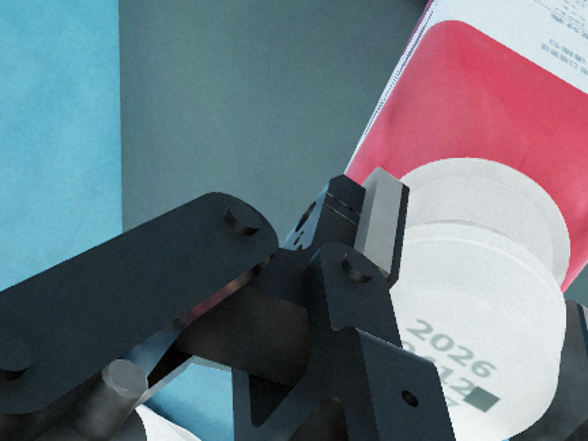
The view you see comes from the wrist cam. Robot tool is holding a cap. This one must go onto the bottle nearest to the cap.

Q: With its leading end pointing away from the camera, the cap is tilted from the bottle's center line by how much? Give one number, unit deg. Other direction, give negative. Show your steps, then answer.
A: If it were straight, the cap would be seen about 37° from end-on
It's seen about 44° from end-on
Its tail end leans 44 - 37 = 7° away from the camera, so its leading end points toward the camera
=> -7
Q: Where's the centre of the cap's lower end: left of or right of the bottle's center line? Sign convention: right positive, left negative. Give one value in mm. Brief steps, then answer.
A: Leading end at [456, 308], bottle at [457, 296]
Gap along the axis ≈ 3.5 mm
Pushed straight on, it lands at [459, 297]
Its miss has a component of 1.4 px right
Scale that way ≈ 5.33 px/mm
Offset = 1.4 / 5.33 = 0.3 mm
=> +0.3
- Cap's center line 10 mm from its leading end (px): [448, 346]
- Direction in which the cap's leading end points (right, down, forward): [0.18, -0.64, 0.75]
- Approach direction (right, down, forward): [0.16, -0.55, 0.82]
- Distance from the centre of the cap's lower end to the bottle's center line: 0.3 mm
